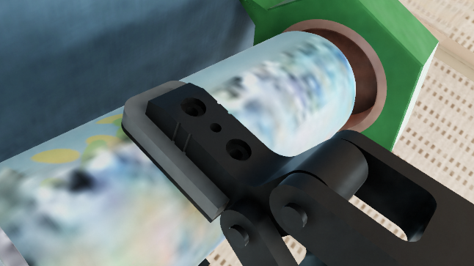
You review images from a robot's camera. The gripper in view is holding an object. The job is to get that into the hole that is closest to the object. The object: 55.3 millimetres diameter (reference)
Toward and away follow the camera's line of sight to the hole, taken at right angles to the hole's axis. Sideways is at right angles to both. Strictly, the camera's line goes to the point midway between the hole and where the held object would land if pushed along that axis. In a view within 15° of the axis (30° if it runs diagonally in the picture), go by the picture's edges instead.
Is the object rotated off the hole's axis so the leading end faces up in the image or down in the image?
Down
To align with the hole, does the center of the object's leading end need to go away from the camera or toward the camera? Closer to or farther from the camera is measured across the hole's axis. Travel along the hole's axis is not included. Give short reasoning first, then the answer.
Leading end at [308, 81], hole at [322, 82]
Gap along the axis ≈ 4.8 mm
Pushed straight in, it lands at [312, 78]
Its miss has a component of 4.1 px away from the camera
Scale that way ≈ 1.64 px/mm
Offset = 4.1 / 1.64 = 2.5 mm
=> Toward
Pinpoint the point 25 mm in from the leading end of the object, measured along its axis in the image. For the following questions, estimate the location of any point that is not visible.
[281, 99]
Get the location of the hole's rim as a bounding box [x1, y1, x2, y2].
[274, 28, 377, 130]
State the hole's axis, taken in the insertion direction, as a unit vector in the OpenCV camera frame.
[0.53, -0.44, 0.72]
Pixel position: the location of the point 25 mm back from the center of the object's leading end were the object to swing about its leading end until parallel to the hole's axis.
[285, 102]
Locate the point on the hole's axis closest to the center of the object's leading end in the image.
[318, 85]
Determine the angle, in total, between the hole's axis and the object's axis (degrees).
5
